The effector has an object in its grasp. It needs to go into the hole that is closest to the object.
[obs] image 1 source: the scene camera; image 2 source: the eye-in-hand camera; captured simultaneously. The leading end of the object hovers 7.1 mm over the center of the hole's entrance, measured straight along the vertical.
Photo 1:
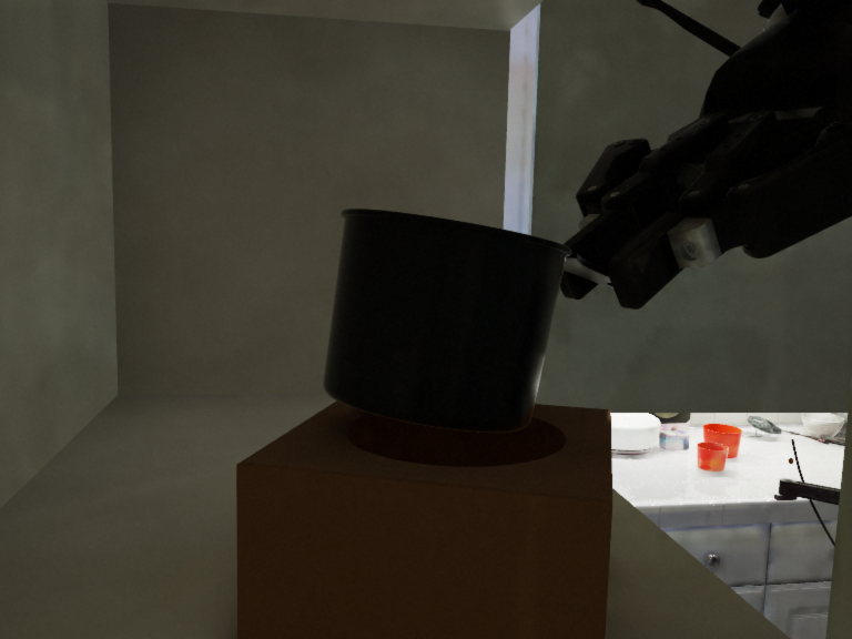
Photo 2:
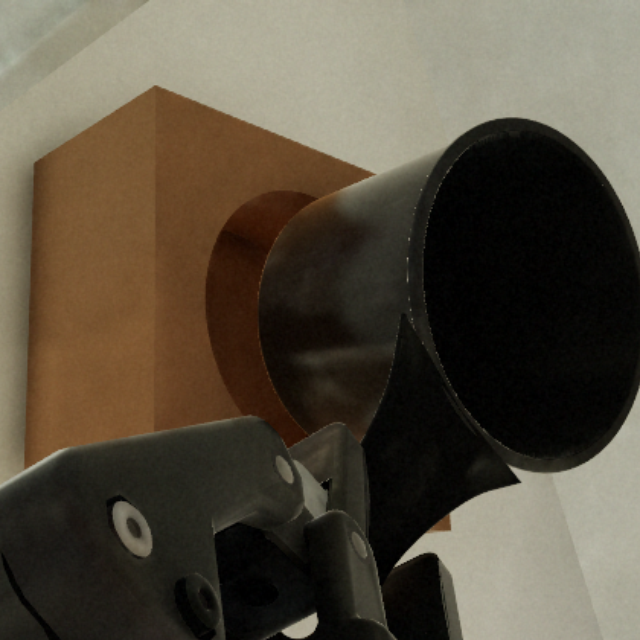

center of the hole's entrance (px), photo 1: (455, 432)
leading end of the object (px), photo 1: (425, 408)
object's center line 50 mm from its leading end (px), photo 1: (450, 262)
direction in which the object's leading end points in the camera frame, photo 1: [-0.17, 0.98, 0.04]
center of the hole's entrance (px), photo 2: (314, 326)
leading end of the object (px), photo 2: (361, 327)
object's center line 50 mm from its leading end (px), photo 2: (505, 300)
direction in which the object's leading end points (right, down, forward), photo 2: [-0.59, 0.09, 0.80]
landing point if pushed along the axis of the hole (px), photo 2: (341, 332)
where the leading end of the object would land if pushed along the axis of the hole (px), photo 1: (425, 429)

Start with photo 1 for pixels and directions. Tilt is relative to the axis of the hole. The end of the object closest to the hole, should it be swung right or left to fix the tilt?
It should be swung right.

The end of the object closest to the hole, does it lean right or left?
It leans left.

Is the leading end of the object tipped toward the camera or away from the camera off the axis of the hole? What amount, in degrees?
toward, 5°

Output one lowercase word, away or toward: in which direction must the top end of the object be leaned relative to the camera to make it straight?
toward

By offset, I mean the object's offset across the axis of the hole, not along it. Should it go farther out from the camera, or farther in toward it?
Farther in toward the camera, 2.1 mm.

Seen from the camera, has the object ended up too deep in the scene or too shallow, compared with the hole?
Too deep

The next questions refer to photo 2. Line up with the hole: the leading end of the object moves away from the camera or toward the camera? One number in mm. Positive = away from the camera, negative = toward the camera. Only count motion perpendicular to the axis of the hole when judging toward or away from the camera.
-9.7
